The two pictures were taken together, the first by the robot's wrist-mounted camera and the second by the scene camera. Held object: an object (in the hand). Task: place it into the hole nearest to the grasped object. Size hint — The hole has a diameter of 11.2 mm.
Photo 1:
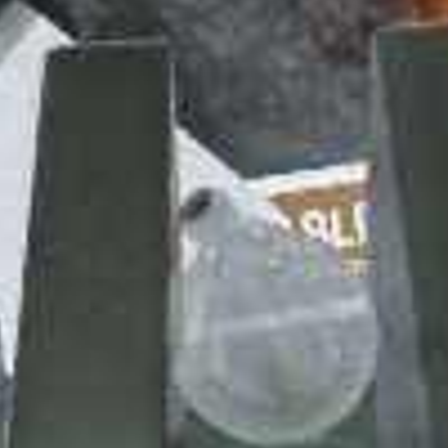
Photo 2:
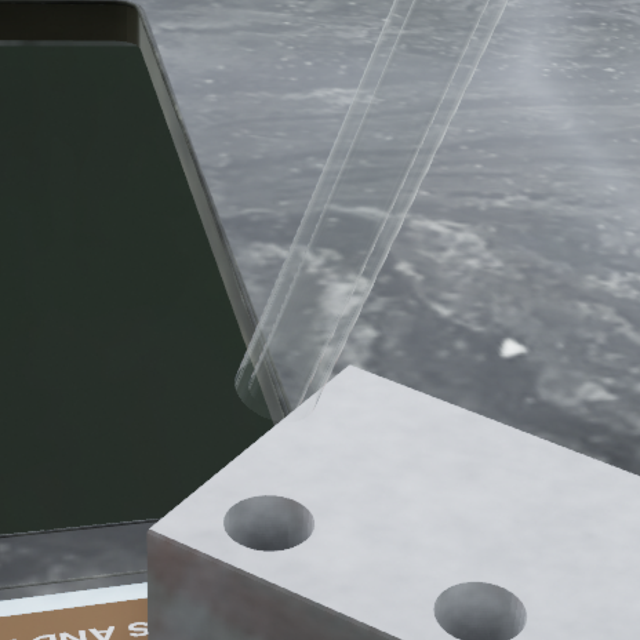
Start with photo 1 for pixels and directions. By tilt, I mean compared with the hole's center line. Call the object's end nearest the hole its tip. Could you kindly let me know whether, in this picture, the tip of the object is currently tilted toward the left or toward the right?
The tip is tilted toward the right.
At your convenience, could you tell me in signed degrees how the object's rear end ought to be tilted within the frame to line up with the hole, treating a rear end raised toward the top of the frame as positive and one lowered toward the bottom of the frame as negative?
-12°
